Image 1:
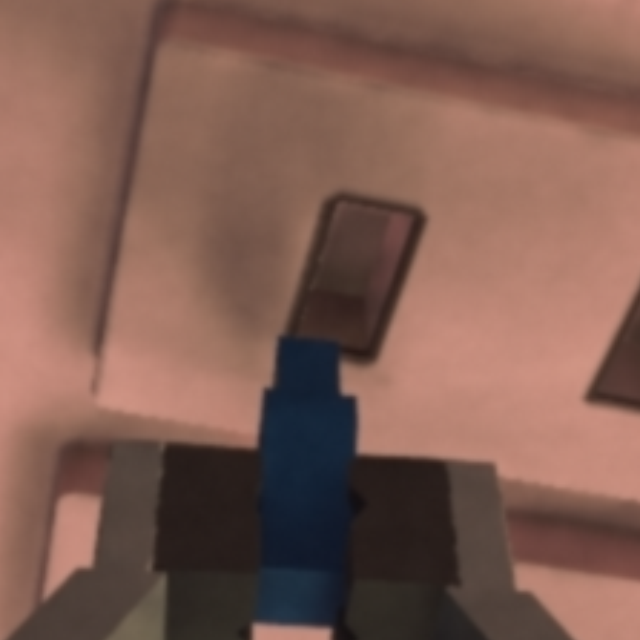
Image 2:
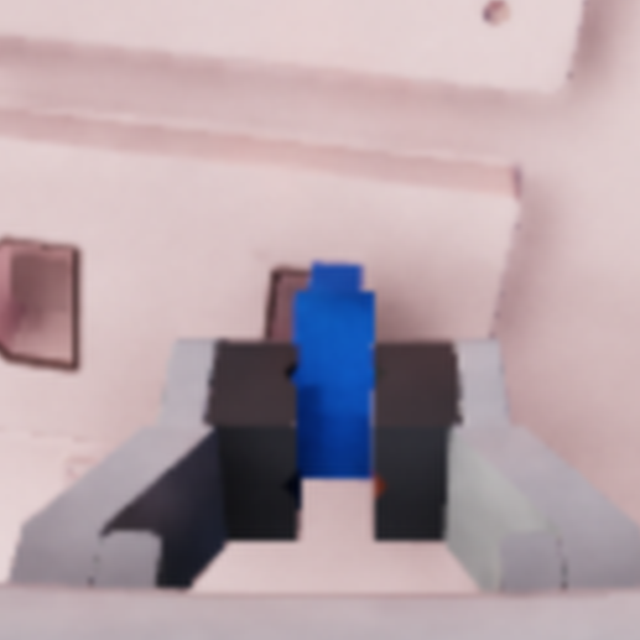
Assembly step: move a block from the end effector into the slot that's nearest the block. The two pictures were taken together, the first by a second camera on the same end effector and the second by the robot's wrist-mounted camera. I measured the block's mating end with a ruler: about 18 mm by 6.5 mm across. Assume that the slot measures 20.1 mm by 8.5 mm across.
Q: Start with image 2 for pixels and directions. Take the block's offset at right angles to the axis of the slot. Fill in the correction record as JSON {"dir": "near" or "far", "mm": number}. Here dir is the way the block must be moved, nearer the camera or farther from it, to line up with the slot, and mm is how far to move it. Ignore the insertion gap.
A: {"dir": "far", "mm": 9.4}

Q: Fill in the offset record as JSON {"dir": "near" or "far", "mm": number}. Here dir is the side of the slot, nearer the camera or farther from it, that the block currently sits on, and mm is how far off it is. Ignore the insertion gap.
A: {"dir": "near", "mm": 9.4}

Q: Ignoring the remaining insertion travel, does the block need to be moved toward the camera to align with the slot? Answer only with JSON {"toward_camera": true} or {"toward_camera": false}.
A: {"toward_camera": false}

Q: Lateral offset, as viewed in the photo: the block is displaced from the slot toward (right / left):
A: Right

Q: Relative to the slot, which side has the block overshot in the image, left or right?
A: Right

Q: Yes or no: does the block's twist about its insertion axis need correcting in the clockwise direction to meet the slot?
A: Yes

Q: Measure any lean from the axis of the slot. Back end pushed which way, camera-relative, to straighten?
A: Away from the camera.
